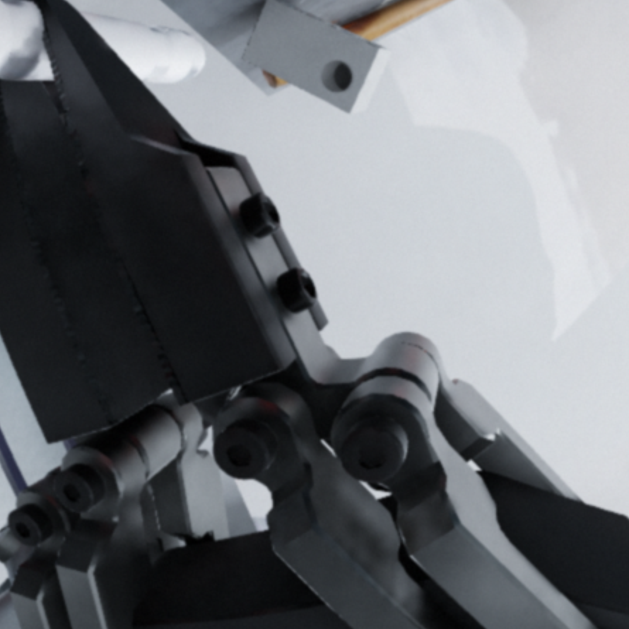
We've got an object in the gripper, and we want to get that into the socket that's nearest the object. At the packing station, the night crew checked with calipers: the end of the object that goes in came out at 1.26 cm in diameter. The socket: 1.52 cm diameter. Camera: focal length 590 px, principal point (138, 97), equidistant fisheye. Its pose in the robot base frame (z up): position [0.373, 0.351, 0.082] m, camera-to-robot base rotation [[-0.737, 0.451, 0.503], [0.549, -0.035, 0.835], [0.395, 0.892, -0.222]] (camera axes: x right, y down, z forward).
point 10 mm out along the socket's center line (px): (331, 76)
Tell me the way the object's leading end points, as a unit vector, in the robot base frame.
[0.10, 0.99, -0.03]
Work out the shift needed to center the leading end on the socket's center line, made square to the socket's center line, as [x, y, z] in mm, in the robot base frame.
[2.0, 0.0, 4.6]
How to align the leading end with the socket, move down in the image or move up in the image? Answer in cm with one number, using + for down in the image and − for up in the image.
0.50
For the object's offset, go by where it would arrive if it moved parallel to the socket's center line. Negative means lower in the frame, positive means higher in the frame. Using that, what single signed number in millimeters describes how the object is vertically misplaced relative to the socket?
+5.0 mm
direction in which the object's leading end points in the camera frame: [0.46, -0.02, 0.89]
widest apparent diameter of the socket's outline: 32 px
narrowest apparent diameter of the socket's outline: 31 px
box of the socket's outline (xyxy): [321, 60, 352, 92]
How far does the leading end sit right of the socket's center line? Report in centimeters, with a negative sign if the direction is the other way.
-0.04
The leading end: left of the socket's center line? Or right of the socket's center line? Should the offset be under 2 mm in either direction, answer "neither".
neither
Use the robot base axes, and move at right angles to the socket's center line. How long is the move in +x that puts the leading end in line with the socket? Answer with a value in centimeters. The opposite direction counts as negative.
0.20
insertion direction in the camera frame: [0.55, -0.04, 0.84]
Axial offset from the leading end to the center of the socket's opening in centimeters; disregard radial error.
Unclear from nearly end-on: about 13.00 to 16.00 cm. A side view would settle it.
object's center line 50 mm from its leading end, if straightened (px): (52, 52)
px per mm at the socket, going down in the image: 2.1
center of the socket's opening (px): (336, 76)
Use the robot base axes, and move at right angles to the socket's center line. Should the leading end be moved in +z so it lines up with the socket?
yes
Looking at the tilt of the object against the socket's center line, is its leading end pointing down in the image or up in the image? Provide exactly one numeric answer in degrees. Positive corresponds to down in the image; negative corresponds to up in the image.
1
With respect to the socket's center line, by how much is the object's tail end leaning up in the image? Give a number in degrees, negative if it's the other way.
1
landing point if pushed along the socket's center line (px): (335, 65)
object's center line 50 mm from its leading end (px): (75, 46)
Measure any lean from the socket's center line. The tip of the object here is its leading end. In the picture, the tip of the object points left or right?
left
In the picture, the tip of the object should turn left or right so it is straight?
right
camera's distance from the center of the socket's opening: 28.2 cm
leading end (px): (188, 58)
